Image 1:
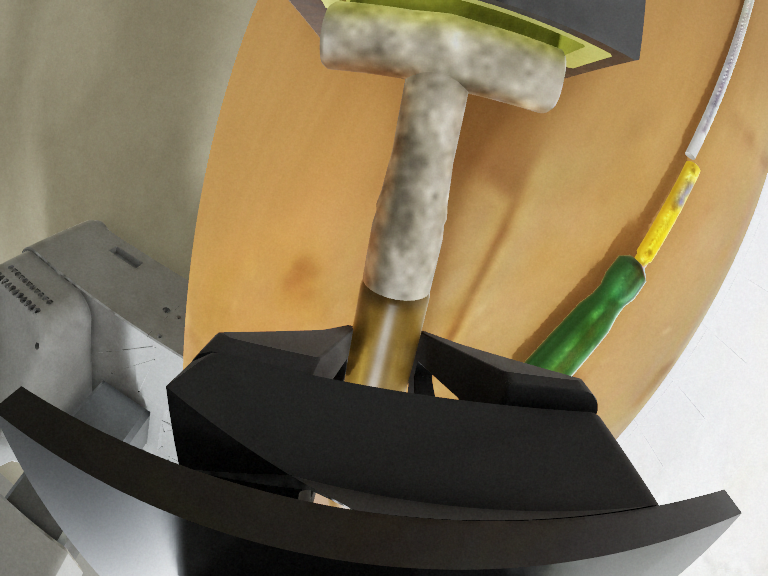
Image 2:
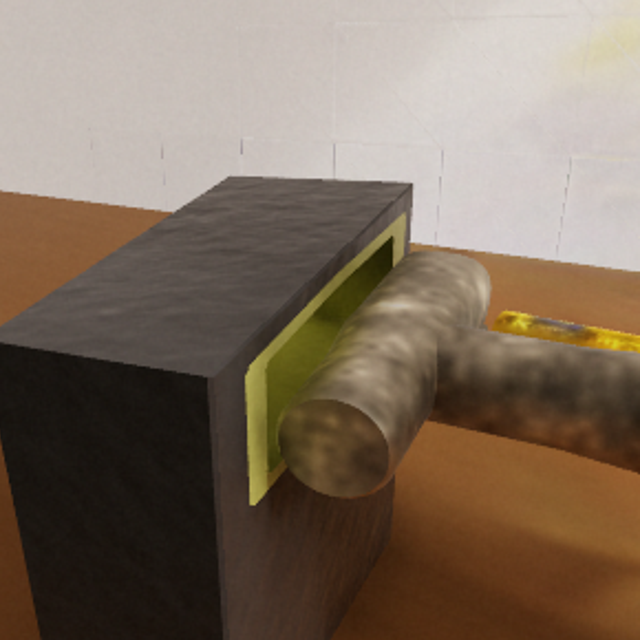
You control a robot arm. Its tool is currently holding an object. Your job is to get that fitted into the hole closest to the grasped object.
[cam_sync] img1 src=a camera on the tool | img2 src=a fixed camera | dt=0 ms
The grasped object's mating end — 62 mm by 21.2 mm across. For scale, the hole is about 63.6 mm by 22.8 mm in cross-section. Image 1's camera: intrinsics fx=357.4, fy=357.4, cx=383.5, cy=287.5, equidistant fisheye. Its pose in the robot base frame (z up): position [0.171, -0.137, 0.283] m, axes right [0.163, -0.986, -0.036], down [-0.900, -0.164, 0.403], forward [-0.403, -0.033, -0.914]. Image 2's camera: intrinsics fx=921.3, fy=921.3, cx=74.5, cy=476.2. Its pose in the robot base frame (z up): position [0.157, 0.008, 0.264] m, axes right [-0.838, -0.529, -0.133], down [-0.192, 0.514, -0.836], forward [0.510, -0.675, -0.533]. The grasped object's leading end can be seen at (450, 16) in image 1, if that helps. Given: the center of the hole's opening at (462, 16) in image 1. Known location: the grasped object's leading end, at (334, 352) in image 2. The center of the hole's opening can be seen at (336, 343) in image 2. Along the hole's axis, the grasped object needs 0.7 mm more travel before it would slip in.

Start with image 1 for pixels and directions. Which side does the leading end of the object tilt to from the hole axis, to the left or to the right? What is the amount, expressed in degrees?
1° left

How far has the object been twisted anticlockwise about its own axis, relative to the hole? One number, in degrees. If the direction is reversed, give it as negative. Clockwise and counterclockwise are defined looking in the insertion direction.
1

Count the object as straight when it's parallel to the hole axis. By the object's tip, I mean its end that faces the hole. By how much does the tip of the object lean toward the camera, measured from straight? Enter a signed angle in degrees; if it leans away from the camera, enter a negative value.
4°

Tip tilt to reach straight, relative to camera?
4° away from the camera.
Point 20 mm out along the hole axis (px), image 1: (448, 82)
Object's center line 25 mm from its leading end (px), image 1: (433, 101)
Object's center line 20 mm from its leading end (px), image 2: (445, 374)
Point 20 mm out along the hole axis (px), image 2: (446, 358)
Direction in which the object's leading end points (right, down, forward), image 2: [-0.84, -0.26, 0.48]
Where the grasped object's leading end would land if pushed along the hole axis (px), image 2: (330, 351)
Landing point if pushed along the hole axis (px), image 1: (450, 14)
